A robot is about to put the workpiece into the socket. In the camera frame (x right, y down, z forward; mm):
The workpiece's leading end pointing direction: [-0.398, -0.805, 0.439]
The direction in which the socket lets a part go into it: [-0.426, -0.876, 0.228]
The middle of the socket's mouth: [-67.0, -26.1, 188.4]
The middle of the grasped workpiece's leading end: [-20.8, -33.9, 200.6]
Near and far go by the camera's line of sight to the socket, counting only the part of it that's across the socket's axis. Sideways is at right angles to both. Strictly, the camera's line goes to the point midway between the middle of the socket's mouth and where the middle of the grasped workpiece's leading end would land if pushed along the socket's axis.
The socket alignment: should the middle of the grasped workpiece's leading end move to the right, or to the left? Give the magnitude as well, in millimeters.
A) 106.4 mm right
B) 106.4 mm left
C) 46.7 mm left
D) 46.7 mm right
C

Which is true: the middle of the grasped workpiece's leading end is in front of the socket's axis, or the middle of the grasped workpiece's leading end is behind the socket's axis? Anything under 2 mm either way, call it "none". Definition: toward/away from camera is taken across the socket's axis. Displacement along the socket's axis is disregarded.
Behind

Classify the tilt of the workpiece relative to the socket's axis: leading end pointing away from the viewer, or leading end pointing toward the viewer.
Away

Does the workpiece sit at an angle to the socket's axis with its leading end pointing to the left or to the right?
Right
